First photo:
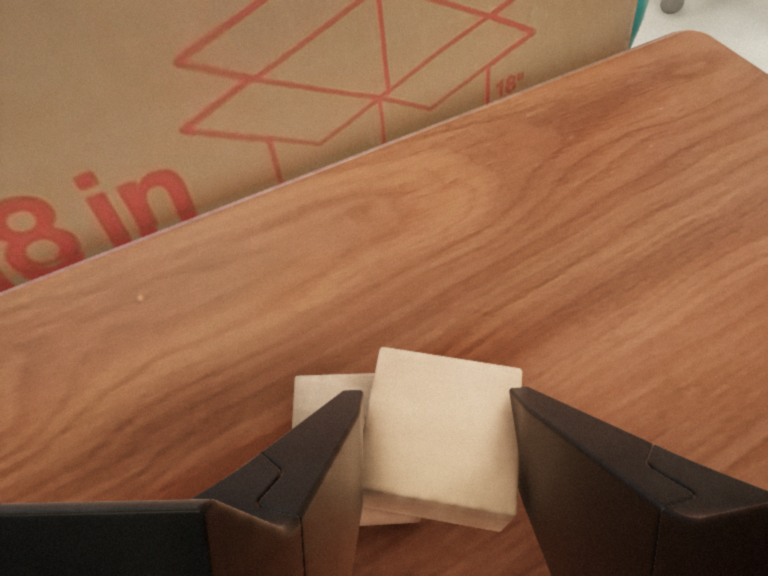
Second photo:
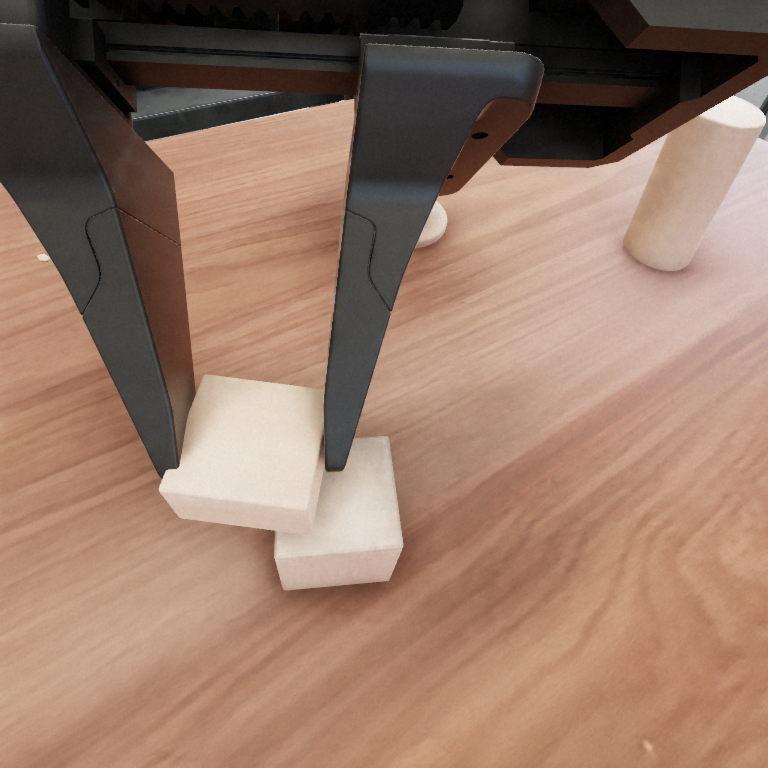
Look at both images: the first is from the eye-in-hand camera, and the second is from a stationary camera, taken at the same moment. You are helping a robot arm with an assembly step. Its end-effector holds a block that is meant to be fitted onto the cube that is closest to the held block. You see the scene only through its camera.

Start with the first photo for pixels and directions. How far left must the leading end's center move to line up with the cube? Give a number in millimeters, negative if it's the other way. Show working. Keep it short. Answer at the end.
Leading end at x=436, y=448, cube at x=355, y=432
Gap along the axis ≈ 3.8 mm
Pushed straight on, it lands at x=435, y=454
Its miss has a component of 80.2 px right
Scale that way ≈ 4.56 px/mm
Offset = 80.2 / 4.56 = 17.6 mm
Answer: 17.6
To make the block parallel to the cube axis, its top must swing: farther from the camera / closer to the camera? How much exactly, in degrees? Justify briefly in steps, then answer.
Leading end at x=436, y=448
10 mm back along its center line: x=439, y=433
If it were straight, that would be at x=439, y=434
The difference has a component of 0.9 px farther from the camera
At about 5.05 px/mm, that's 0.9 / 5.05 = 0.2 mm
Its top leans asin(0.2 / 10) = 1° that way, so its leading end points closer to the camera
Answer: 1° closer
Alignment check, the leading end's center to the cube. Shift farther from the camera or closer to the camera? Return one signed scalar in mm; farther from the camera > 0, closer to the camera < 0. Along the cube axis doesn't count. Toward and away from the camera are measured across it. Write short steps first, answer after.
The first photo: leading end at x=436, y=448, cube at x=355, y=432
The second photo: leading end at x=261, y=467, cube at x=336, y=491
Let g be the gap along the axis, d the offset away from the first photo's camera, and s the offset to the right in the first photo
s ≈ 17.6 mm
In the first photo it looks -6.5 mm out along the axis: 0.31 g + 0.93 d - 0.22 s = -6.5
In the second photo it looks 5.5 mm out along the axis: 0.4 g - 0.91 d + 0.01 s = 5.5
Solving: g = 3.9 mm, d = -4.1 mm
Answer: 4.1
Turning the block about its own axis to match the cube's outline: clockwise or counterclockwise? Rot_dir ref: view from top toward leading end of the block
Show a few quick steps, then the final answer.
Across its leading end, its midline runs from x=368, y=437 to x=505, y=461
Matched to the cube, that would run from x=367, y=451 to x=504, y=446
So it's rolled about 12° clockwise
Answer: counterclockwise
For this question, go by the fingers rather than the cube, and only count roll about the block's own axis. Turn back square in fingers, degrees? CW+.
-11°
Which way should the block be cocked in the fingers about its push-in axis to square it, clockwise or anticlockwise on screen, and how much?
anticlockwise, 11°
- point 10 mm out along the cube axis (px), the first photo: x=352, y=417
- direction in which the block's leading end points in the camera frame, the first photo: [0.01, 0.56, 0.83]
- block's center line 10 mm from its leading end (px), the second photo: x=255, y=447
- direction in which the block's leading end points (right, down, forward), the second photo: [-0.08, 0.58, 0.81]
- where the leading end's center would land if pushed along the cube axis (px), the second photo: x=262, y=475
